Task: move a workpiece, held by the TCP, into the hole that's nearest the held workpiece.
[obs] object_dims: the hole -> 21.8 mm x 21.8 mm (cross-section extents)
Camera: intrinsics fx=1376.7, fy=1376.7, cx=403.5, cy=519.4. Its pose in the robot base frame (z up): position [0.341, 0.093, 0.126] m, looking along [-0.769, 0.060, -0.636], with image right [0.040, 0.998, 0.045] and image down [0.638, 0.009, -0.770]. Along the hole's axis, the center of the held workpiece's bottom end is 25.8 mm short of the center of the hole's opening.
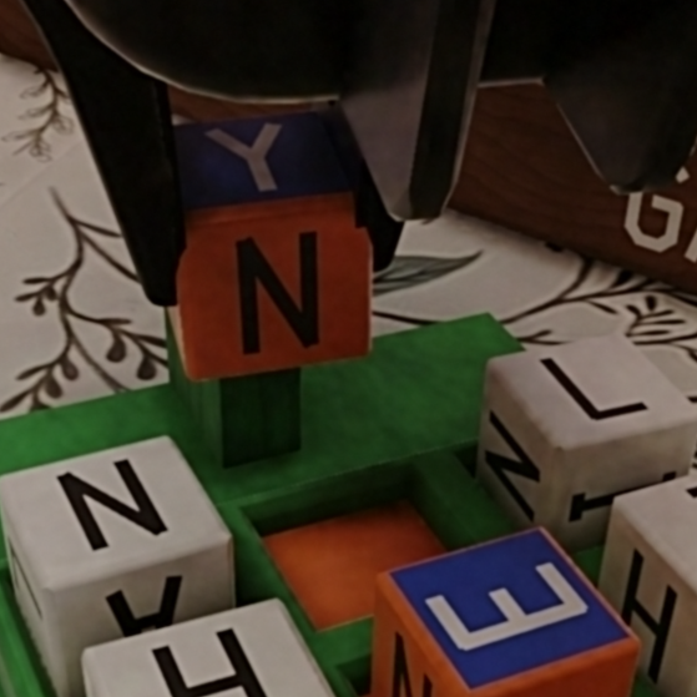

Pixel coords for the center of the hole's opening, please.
(367, 539)
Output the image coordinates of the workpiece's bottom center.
(263, 322)
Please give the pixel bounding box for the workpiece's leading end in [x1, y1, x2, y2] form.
[160, 264, 373, 388]
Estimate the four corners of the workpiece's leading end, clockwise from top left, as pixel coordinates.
(160, 285), (329, 264), (373, 361), (188, 388)
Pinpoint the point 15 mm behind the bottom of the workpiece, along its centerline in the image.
(257, 201)
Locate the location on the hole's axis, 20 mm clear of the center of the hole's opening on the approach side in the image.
(372, 402)
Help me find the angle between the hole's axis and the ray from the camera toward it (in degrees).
49.6°
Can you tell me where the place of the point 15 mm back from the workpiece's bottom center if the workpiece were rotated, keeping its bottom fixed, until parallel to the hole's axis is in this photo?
(260, 198)
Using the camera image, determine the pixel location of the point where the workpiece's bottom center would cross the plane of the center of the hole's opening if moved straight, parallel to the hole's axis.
(267, 503)
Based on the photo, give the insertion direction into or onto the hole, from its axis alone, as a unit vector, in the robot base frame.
[0.00, 0.00, -1.00]
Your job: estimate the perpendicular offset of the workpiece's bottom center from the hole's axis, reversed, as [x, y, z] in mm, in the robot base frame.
[6.8, 12.2, 0.0]
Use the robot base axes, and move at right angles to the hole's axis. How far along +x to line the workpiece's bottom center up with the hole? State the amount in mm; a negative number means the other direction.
6.8
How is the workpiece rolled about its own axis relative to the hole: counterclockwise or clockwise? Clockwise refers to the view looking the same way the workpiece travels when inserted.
Clockwise
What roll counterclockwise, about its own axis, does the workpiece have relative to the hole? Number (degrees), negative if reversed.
-10.1
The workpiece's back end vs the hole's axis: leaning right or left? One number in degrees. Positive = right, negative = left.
-1.2
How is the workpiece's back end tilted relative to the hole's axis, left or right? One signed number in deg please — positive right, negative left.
-1.2
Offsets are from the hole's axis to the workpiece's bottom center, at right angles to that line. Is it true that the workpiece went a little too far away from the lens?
Yes
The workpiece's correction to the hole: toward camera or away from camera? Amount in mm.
Toward camera, 6.8 mm.
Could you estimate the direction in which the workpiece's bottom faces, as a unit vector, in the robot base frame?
[-0.05, 0.02, -1.00]
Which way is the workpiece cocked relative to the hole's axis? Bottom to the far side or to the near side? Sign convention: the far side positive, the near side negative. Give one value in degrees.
2.8
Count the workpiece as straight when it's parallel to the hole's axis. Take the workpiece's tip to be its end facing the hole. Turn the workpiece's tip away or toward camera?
toward
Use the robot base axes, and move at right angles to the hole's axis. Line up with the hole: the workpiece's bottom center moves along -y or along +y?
+y
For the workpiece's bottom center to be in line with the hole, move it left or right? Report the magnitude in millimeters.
Right, 12.1 mm
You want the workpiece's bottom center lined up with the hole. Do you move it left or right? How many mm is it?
Right, 12.1 mm
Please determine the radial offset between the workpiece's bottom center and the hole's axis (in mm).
13.9 mm
